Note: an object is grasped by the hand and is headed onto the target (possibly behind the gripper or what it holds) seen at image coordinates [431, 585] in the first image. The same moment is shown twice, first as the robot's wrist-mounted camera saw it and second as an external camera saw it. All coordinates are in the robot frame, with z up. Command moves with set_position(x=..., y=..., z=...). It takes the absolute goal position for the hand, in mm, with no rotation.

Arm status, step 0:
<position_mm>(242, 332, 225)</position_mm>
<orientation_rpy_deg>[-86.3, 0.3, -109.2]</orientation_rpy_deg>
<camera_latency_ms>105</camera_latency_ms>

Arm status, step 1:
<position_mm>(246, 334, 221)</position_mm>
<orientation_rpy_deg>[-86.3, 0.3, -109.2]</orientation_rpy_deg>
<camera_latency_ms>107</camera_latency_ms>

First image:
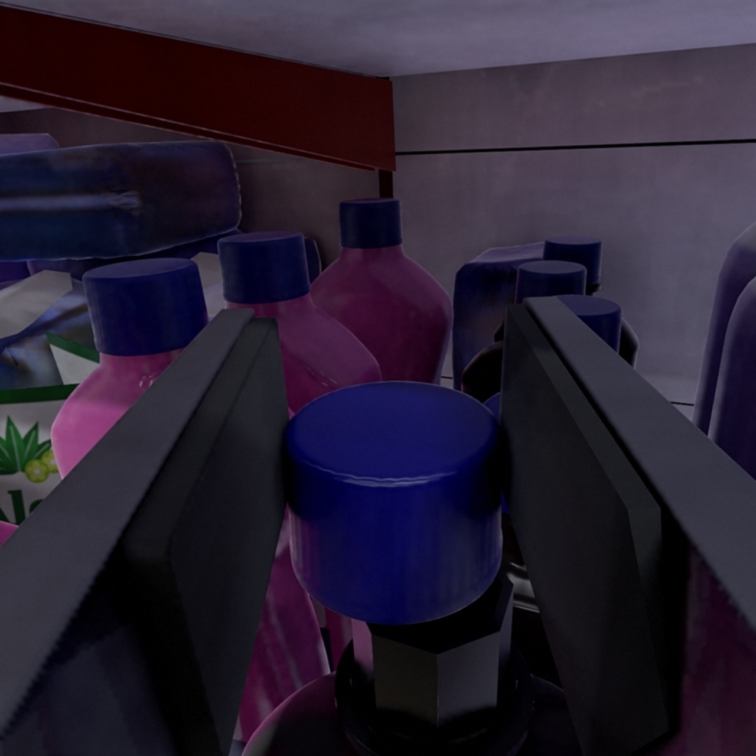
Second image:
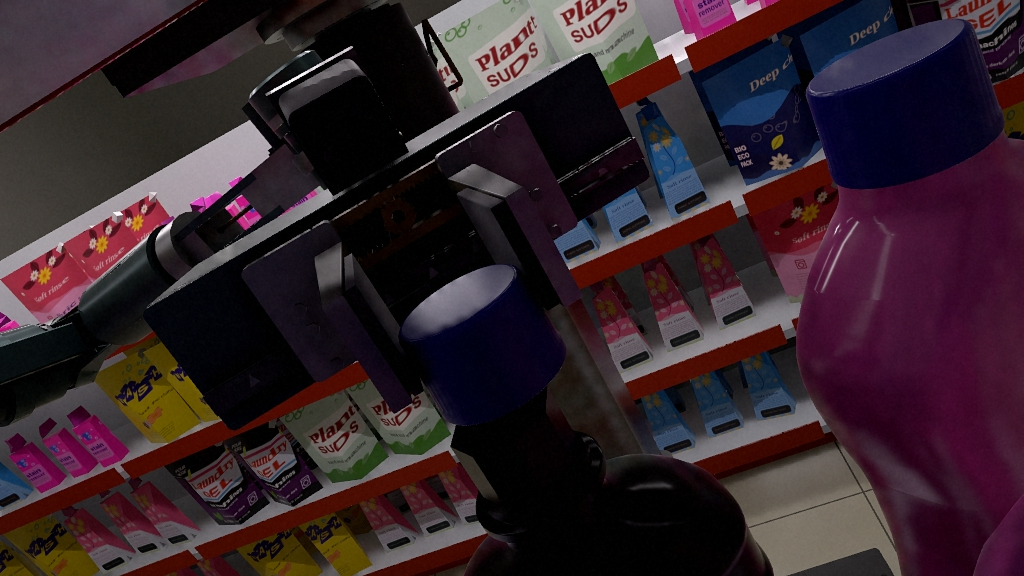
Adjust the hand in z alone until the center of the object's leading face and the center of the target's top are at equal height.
set_position(x=246, y=334, z=214)

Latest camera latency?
107 ms

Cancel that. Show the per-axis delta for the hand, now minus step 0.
(4, 2, -4)

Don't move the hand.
set_position(x=246, y=334, z=221)
